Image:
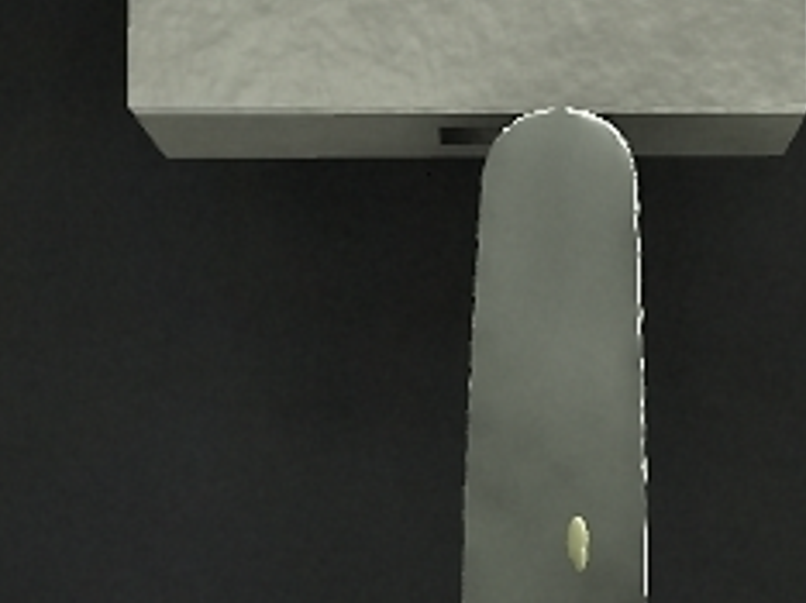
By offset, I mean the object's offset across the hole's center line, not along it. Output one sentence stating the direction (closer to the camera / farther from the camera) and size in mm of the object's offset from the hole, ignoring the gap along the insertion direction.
The object is 7.9 mm closer to the camera.

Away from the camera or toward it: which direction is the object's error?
Toward the camera.

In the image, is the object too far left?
No

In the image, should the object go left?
Yes

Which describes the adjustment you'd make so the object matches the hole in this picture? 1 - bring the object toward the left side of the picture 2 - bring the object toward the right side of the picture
1

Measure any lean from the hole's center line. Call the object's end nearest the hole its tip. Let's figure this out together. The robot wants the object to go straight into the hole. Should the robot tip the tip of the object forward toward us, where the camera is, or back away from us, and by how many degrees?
Back away from us, 6 degrees.

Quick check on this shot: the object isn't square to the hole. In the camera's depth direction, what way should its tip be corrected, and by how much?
Away from the camera, 6°

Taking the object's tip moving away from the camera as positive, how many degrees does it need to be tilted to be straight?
6°
